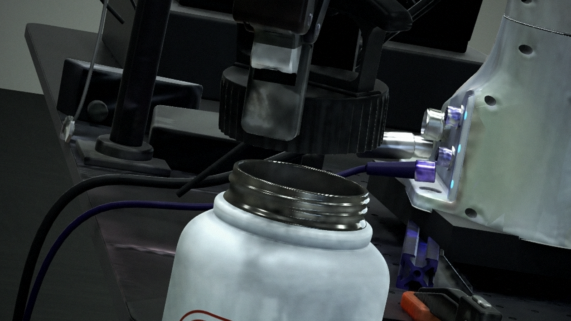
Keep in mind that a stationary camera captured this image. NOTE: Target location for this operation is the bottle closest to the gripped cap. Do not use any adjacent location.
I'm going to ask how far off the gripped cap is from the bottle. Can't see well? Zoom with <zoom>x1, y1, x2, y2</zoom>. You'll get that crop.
<zoom>110, 20, 390, 300</zoom>
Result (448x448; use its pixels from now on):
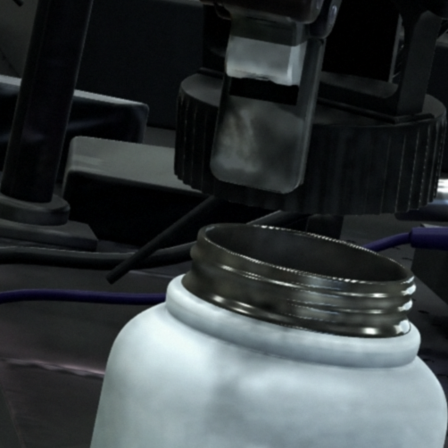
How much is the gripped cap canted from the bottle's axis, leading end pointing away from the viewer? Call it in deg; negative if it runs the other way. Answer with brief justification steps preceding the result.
If it were straight, the gripped cap would be seen about 81° from end-on
It's seen about 77° from end-on
Its rear end leans 81 - 77 = 4° toward the viewer, so its leading end points away from the viewer
Answer: 4
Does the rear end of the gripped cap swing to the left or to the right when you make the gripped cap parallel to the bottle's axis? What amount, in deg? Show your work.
Leading end at (305, 183)
10 mm back along its center line: (309, 145)
If it were straight, that would be at (313, 145)
The difference has a component of 4.2 px to the left
At about 3.88 px/mm, that's 4.2 / 3.88 = 1.1 mm
Its rear end leans asin(1.1 / 10) = 6° that way, so its leading end points to the right
Answer: right, 6°
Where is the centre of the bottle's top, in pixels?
(307, 251)
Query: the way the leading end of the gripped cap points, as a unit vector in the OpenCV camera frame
[-0.09, 0.97, 0.24]
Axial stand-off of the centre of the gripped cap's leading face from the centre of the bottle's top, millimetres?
17.8 mm
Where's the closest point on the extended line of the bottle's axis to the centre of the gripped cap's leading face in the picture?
(321, 185)
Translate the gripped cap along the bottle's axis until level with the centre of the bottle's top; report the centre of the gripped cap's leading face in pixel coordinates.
(291, 249)
